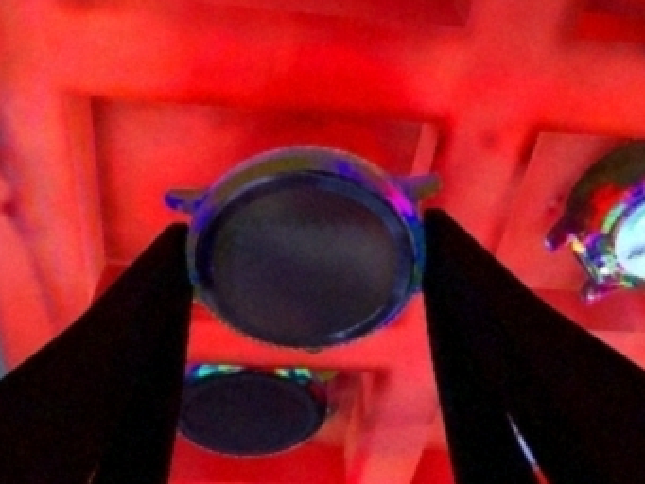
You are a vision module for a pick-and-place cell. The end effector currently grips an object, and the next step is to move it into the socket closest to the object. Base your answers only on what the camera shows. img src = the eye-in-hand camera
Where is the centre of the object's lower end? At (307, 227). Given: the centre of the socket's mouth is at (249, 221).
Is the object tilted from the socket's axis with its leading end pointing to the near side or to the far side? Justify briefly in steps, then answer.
Leading end at (307, 227)
10 mm back along its center line: (306, 262)
If it were straight, that would be at (306, 268)
The difference has a component of 5.5 px to the near side
At about 3.92 px/mm, that's 5.5 / 3.92 = 1.4 mm
Its back end leans asin(1.4 / 10) = 8° that way, so its leading end points to the far side
So: Far side

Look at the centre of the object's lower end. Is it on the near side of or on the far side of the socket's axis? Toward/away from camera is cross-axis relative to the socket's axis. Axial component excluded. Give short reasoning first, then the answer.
Leading end at (307, 227), socket at (249, 221)
Gap along the axis ≈ 5.6 mm
Pushed straight in, it lands at (307, 207)
Its miss has a component of 18.4 px to the near side
Scale that way ≈ 3.65 px/mm
Offset = 18.4 / 3.65 = 5.0 mm
So: Near side

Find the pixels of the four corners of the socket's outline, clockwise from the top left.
(61, 91), (442, 122), (392, 321), (89, 303)

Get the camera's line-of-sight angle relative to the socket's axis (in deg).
45 degrees

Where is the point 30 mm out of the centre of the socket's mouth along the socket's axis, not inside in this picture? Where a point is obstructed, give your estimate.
(230, 357)

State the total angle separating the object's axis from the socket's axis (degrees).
8 degrees
